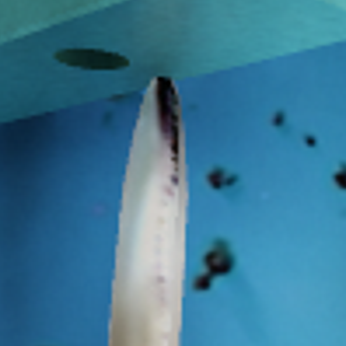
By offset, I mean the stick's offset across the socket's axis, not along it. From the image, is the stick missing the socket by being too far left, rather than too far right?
No

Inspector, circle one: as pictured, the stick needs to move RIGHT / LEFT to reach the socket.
Left

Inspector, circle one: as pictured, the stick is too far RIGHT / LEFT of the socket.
Right

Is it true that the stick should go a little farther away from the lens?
No

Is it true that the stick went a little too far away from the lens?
Yes

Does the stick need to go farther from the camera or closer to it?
Closer to the camera, by 3.1 mm.
